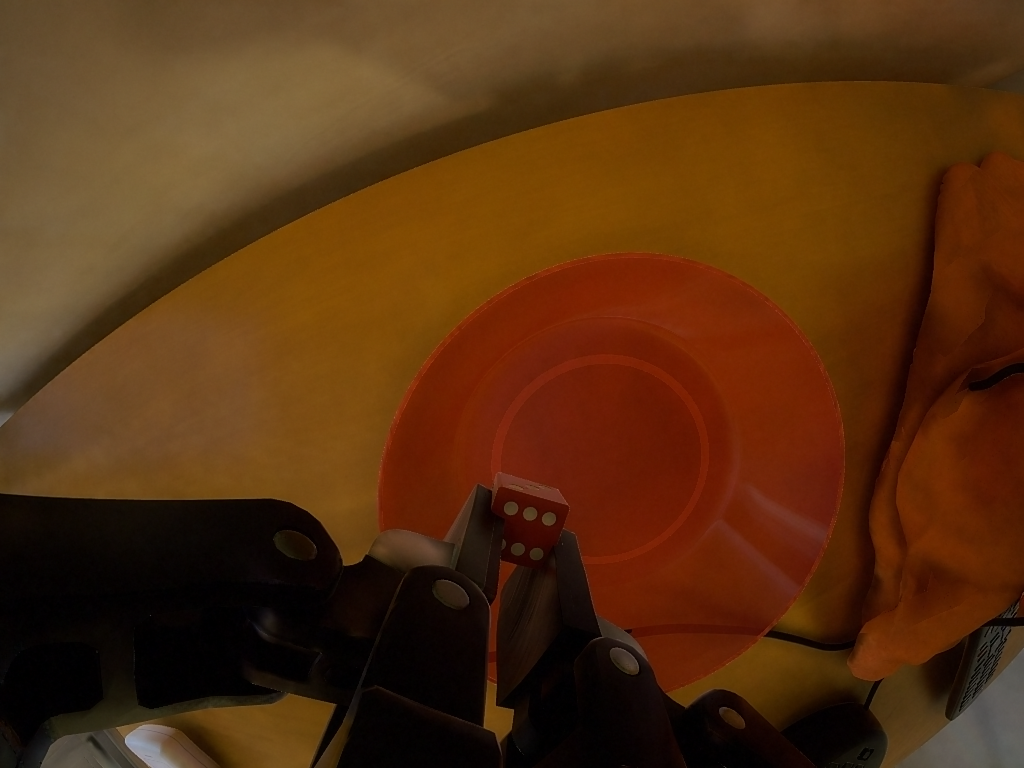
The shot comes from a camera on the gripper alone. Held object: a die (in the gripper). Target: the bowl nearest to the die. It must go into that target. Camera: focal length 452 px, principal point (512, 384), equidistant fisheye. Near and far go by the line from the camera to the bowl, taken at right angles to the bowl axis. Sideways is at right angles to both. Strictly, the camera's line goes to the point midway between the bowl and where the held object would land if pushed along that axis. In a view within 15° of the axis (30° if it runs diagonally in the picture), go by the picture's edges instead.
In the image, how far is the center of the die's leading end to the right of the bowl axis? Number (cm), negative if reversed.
-2.49
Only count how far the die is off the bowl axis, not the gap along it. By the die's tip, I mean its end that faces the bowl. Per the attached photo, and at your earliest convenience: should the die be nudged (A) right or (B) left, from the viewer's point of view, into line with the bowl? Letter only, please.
A
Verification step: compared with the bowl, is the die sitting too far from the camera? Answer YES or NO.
NO
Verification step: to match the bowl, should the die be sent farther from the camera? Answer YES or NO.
YES
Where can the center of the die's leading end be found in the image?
(518, 510)
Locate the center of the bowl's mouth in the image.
(639, 516)
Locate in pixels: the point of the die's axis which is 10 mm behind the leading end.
(522, 524)
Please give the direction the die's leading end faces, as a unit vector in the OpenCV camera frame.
[-0.06, -0.02, 1.00]
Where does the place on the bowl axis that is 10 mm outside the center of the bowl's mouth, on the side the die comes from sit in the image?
(651, 533)
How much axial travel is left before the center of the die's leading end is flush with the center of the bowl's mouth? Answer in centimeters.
0.11 cm
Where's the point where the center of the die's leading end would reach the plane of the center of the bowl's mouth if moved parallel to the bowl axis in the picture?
(518, 508)
